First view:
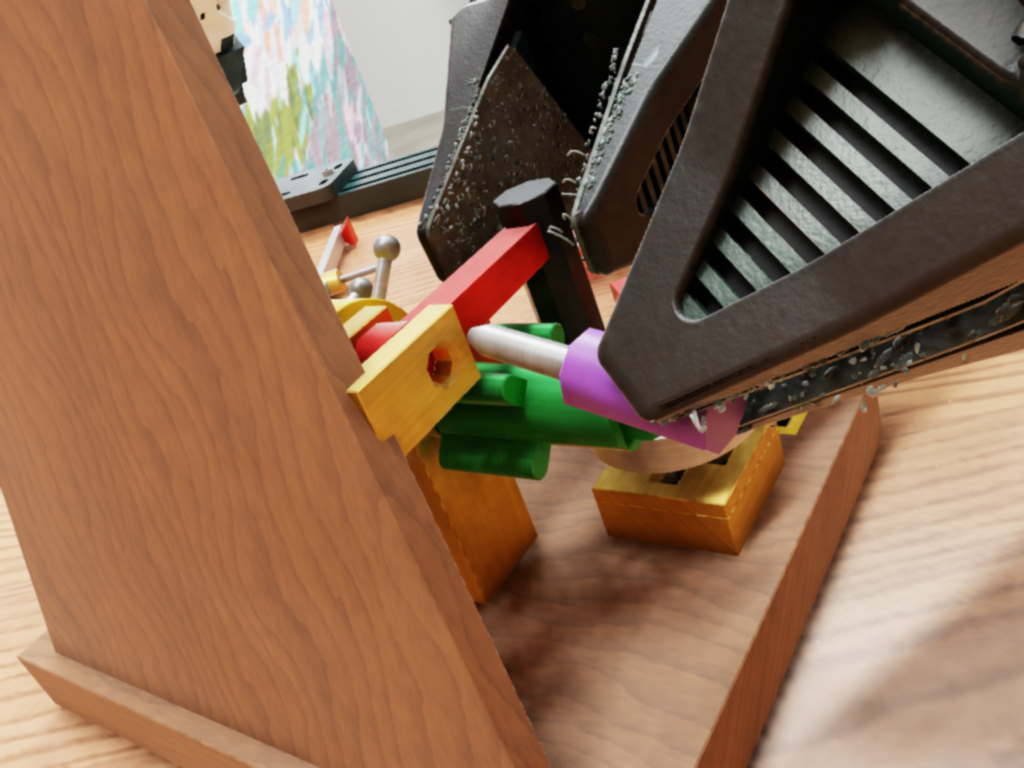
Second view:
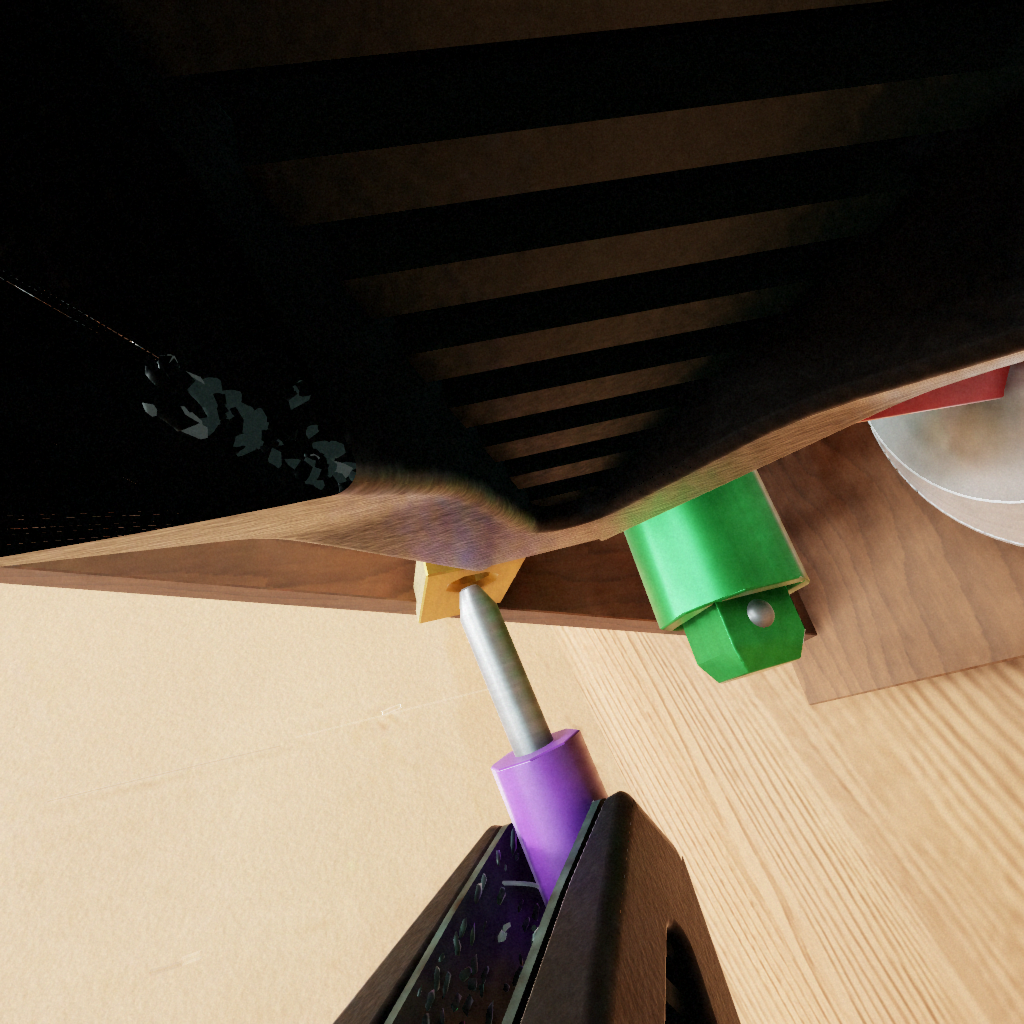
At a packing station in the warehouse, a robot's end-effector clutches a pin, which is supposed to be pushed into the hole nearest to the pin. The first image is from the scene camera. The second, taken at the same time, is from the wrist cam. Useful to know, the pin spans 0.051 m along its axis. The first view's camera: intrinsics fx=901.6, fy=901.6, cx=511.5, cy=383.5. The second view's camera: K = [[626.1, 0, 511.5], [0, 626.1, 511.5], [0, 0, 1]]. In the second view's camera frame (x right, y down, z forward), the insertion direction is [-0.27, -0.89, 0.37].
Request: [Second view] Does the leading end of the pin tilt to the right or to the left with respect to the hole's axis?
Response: Left

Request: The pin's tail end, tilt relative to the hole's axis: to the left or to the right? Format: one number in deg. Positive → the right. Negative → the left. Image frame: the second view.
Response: 8

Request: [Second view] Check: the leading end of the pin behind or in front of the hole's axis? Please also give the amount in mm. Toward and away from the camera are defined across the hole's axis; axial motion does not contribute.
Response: In front, 7.0 mm

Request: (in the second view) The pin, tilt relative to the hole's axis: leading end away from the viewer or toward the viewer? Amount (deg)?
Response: Toward, 10°

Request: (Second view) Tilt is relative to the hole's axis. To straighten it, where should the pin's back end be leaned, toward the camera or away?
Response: It should be leaned toward the camera.
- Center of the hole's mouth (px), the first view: [443, 364]
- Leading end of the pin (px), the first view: [471, 335]
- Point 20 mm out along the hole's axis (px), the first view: [535, 367]
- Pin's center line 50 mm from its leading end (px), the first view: [720, 409]
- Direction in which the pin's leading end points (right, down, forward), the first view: [-0.76, -0.25, 0.60]
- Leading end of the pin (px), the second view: [468, 587]
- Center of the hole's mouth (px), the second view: [472, 582]
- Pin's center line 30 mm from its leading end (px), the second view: [548, 781]
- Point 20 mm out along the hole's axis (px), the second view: [504, 705]
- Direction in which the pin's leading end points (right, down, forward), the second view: [-0.39, -0.90, 0.18]
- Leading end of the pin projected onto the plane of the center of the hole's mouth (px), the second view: [464, 570]
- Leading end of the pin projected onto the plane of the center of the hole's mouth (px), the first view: [460, 335]
